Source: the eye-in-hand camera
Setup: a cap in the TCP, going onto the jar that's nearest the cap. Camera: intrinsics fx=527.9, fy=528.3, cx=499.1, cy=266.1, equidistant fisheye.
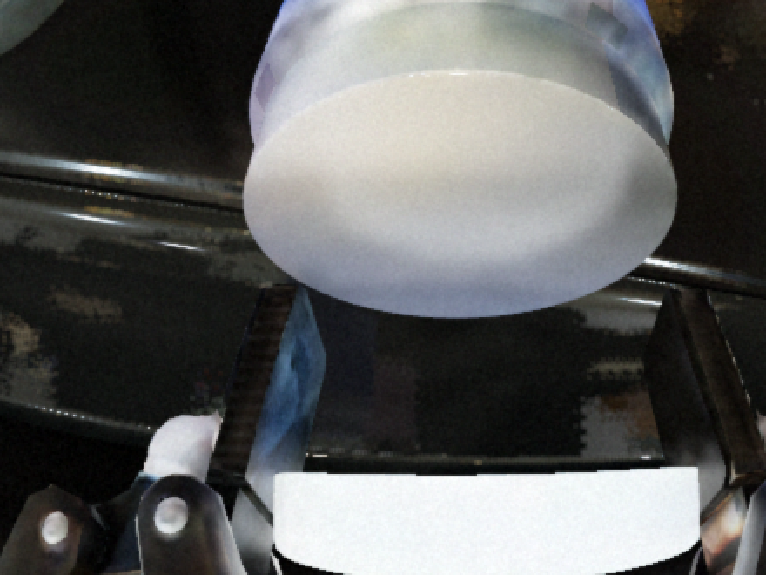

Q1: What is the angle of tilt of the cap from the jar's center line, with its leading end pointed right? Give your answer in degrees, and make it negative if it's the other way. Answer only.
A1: +1

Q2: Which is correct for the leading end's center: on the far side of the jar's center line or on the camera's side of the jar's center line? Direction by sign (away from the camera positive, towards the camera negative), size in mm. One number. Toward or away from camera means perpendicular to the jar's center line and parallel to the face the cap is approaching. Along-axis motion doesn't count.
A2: +25.4

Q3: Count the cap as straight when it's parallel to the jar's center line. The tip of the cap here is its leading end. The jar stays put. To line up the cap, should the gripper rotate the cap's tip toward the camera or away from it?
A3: Rotate the tip 3° away from the camera.
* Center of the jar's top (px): [460, 239]
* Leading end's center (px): [486, 482]
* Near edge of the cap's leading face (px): [491, 473]
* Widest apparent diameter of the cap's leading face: 422 px
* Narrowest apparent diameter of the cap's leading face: 19 px
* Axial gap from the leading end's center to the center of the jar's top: 29.5 mm
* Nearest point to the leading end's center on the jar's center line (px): [463, 466]
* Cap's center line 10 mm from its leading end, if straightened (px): [488, 543]
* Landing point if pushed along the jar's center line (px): [480, 312]
